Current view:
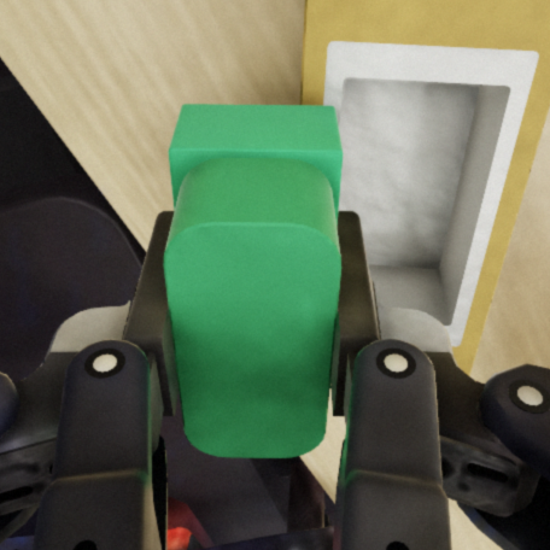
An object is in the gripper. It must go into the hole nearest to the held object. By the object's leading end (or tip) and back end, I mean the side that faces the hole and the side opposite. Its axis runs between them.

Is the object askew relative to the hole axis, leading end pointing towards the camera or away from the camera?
towards
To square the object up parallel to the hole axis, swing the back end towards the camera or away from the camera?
towards
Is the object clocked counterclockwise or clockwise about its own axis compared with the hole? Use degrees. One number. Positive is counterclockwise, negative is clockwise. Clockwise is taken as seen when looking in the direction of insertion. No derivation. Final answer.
1
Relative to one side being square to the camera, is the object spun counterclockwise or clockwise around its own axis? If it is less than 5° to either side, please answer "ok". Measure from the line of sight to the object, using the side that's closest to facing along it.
ok
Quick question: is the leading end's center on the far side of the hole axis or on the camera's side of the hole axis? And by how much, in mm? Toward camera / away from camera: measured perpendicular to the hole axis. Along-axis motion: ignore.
2 mm to the far side
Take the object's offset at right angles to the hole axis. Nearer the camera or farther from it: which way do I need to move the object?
Nearer the camera.
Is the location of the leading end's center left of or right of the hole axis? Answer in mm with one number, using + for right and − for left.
-33
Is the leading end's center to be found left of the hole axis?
yes
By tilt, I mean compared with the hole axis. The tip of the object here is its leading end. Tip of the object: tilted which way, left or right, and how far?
5° to the left
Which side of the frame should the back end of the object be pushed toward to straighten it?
Left
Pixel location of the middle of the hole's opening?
(403, 216)
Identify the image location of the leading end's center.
(259, 230)
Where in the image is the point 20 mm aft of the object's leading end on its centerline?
(256, 289)
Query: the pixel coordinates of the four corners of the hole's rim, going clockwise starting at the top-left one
(343, 77), (511, 86), (450, 326), (322, 315)
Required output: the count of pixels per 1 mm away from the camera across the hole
3.7
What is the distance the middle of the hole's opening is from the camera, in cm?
14.4 cm
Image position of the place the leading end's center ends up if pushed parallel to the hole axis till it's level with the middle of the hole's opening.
(261, 220)
